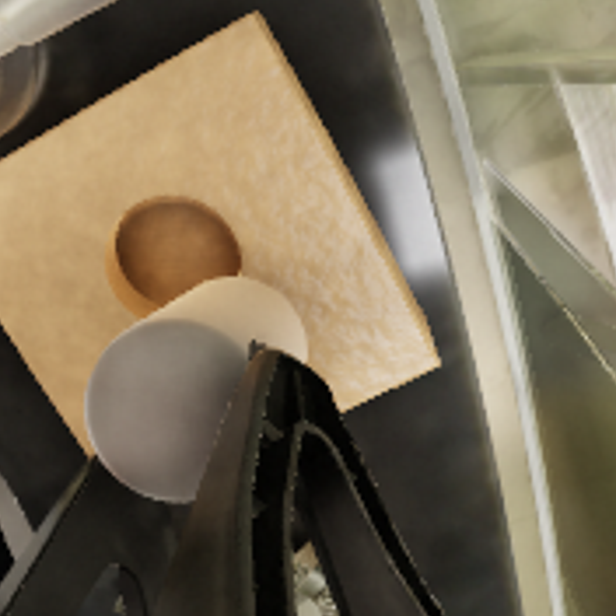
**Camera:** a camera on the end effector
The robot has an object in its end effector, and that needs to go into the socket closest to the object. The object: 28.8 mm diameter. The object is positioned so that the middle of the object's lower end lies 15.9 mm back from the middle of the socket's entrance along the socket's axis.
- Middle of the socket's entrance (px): (172, 263)
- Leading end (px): (236, 346)
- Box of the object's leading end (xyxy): [168, 276, 306, 414]
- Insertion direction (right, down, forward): [0.14, -0.27, 0.95]
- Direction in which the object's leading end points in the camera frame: [0.26, -0.09, 0.96]
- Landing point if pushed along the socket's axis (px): (242, 318)
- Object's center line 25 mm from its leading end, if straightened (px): (225, 400)

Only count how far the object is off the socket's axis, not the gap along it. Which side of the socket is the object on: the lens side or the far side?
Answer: the far side

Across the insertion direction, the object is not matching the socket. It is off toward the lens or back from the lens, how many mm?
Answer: Back from the lens, 7 mm.

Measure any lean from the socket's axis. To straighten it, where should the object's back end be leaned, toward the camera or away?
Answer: It should be leaned away from the camera.

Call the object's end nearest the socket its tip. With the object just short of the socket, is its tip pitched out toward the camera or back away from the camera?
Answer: Back away from the camera

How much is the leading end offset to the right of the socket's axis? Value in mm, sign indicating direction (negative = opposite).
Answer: +18

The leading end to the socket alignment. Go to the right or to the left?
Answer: Left

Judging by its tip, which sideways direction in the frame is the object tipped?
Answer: Right

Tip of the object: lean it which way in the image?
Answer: Left
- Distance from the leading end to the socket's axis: 20 mm
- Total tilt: 12°
